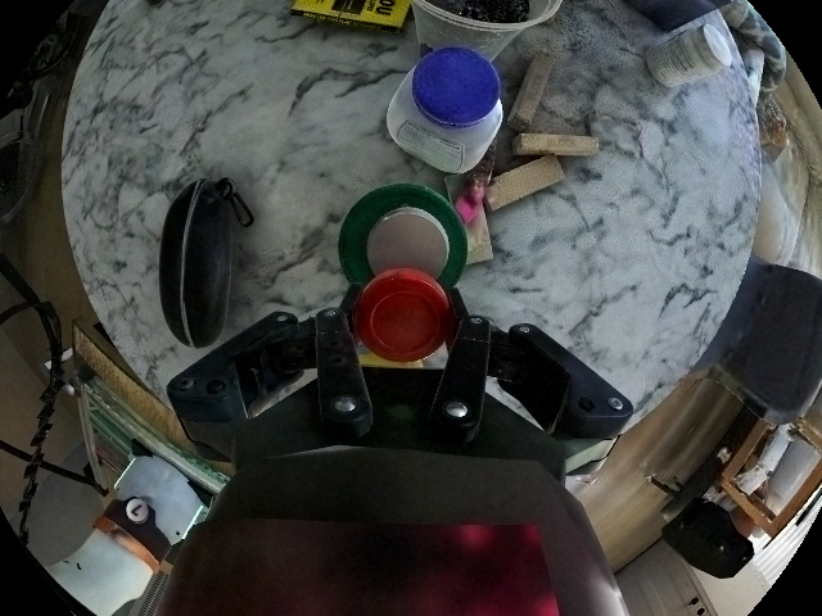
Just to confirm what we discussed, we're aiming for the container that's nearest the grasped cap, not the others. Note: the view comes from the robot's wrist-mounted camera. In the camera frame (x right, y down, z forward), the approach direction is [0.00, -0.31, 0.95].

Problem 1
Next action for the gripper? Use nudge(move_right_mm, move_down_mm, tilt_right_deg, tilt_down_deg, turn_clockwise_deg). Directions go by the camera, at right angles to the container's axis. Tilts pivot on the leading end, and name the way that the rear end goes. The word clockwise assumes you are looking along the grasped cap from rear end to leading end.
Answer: nudge(1.8, -27.0, 0, -5, 0)
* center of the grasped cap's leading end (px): (403, 311)
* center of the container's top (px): (407, 253)
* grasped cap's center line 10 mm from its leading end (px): (403, 319)
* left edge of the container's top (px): (367, 253)
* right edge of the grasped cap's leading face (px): (448, 311)
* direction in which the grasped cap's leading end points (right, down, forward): [0.00, -0.39, 0.92]

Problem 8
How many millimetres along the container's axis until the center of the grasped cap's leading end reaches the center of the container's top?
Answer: Unclear when looking along the axis: about 1 to 17 mm. A look from the side would help.
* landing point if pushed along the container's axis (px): (404, 305)
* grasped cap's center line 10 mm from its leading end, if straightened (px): (403, 318)
